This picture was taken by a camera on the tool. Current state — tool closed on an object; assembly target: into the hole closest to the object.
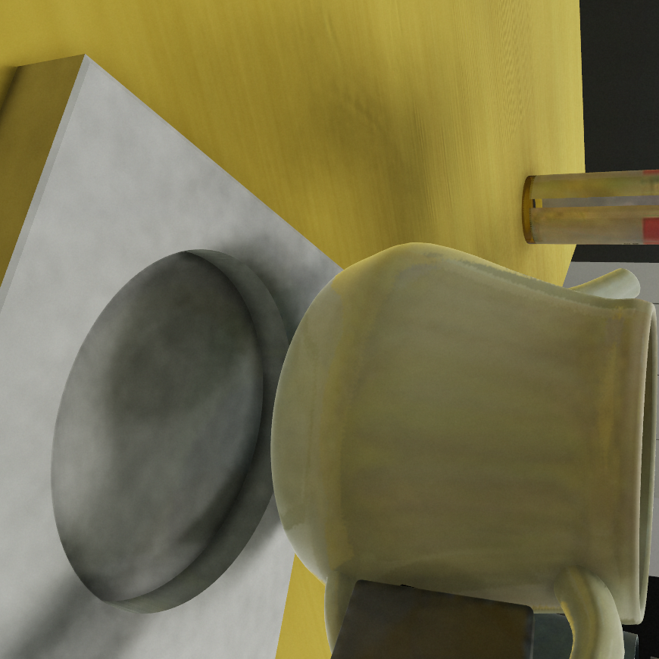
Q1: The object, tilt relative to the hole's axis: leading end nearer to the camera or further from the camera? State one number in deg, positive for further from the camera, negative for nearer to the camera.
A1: 1
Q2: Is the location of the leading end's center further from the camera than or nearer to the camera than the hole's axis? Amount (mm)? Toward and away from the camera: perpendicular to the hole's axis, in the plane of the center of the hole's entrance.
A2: further, 21.6 mm
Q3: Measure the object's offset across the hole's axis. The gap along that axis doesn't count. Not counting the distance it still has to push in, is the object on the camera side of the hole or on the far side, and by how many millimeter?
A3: On the far side, 21.6 mm.
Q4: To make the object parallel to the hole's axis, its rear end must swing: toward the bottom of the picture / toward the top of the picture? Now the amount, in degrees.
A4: up, 1°
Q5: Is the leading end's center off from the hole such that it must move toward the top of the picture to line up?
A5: no
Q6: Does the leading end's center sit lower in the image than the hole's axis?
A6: no
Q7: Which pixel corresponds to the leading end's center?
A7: (341, 411)
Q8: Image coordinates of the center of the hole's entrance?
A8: (200, 422)
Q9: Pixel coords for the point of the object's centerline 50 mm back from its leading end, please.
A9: (543, 440)
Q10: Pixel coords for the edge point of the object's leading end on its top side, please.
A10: (360, 284)
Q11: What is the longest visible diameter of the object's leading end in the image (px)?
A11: 272 px
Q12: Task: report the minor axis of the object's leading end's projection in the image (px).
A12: 124 px
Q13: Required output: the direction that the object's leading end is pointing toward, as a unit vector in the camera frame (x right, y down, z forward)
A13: [-0.88, -0.02, 0.47]
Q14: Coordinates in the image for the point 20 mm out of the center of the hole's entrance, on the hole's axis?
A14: (270, 433)
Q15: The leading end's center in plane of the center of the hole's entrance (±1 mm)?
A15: no
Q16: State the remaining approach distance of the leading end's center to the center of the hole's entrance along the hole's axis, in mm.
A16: 26.1 mm
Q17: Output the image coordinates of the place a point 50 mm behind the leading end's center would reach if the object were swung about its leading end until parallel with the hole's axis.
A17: (543, 438)
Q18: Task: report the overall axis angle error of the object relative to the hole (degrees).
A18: 1°
